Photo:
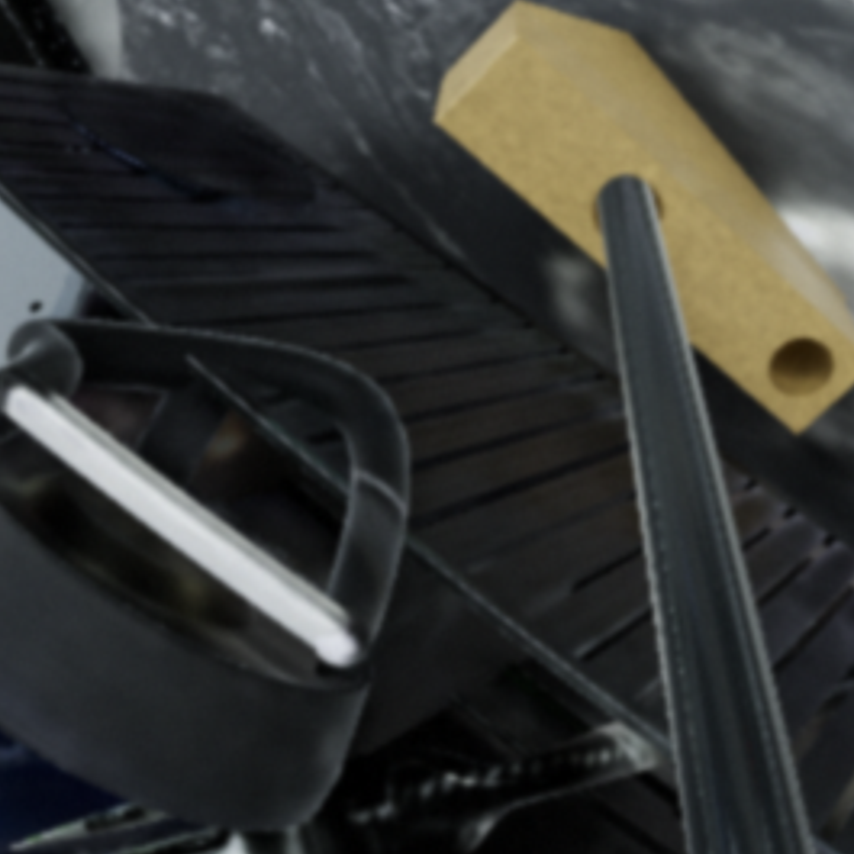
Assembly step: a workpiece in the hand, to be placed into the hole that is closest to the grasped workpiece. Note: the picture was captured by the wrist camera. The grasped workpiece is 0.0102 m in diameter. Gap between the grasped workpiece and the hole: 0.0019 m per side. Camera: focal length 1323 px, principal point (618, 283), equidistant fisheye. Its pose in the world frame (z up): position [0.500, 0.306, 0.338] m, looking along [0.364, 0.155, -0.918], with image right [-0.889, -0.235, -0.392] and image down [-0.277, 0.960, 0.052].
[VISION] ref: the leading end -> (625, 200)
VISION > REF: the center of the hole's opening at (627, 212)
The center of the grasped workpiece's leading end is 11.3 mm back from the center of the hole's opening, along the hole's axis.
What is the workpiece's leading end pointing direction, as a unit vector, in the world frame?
[0.50, -0.23, -0.83]

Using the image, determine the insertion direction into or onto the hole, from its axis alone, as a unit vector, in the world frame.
[0.50, -0.23, -0.83]

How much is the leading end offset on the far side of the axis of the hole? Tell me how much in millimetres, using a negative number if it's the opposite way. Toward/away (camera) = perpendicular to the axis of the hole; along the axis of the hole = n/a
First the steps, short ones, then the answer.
Leading end at (625, 200), hole at (627, 212)
Gap along the axis ≈ 11.3 mm
Pushed straight in, it lands at (621, 179)
Its miss has a component of 33.4 px to the near side
Scale that way ≈ 4.82 px/mm
Offset = 33.4 / 4.82 = 6.9 mm
=> -6.9
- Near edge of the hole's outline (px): (621, 179)
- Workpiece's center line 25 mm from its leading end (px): (635, 251)
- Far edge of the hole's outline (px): (634, 245)
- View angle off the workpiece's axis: 21°
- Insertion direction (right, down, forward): [-0.06, -0.41, 0.91]
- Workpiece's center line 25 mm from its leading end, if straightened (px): (635, 252)
